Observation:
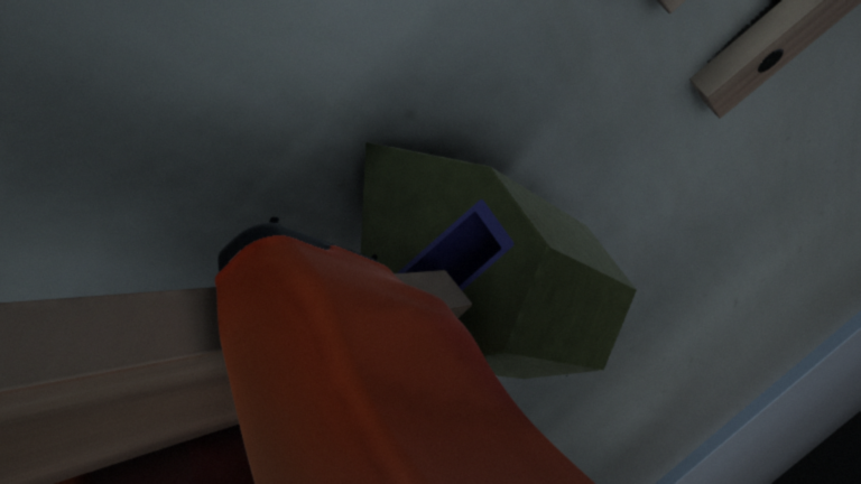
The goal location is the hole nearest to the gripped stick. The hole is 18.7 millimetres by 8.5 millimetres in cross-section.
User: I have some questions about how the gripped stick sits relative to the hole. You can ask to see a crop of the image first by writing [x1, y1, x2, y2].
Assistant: [290, 114, 660, 484]
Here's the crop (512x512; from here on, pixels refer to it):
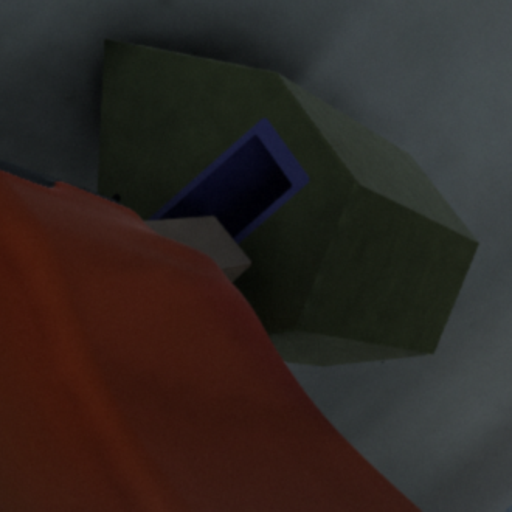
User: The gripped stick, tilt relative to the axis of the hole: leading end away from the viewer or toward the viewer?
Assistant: Away
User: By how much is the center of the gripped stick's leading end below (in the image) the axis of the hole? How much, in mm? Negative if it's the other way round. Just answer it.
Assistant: 10.0
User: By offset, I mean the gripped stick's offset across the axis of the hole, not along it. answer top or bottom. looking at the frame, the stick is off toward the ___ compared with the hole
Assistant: bottom
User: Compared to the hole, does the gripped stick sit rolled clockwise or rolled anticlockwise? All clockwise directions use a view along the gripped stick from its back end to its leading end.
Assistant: Anticlockwise
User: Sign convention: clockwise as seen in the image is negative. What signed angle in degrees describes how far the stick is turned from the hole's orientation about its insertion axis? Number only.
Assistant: 1.8
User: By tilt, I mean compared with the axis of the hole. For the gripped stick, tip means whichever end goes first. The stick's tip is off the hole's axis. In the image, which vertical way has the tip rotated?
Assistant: Up
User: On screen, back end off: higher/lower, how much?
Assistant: Lower, 9.1°
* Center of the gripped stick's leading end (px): (182, 287)
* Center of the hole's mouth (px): (217, 209)
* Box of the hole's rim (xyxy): [145, 133, 293, 284]
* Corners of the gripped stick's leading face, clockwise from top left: (113, 310), (215, 214), (254, 263), (150, 358)
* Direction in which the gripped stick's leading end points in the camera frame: [0.40, 0.00, 0.91]
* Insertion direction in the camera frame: [0.49, 0.19, 0.85]
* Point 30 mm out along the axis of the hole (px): (74, 160)
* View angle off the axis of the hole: 29.8°
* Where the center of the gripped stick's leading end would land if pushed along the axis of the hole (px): (198, 291)
